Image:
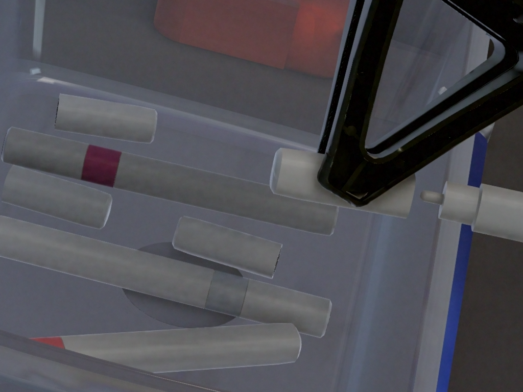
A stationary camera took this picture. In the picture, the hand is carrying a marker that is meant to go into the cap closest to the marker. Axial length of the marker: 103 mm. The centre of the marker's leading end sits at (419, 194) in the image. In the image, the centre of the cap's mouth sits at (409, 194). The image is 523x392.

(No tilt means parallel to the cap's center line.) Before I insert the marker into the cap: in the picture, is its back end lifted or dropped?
Dropped
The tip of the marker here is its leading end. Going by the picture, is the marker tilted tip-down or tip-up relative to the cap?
tip-up
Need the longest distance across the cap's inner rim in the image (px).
41
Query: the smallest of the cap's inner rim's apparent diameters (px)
7
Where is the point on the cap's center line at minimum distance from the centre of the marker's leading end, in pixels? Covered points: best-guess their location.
(419, 196)
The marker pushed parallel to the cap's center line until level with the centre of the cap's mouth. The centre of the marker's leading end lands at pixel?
(409, 192)
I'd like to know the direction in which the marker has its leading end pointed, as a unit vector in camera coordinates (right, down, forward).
[-0.98, -0.21, 0.00]
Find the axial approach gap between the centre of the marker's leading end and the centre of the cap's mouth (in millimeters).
2.9
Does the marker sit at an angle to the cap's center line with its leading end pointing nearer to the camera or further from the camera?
Further
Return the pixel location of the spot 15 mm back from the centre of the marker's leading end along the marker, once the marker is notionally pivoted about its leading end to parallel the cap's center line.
(473, 204)
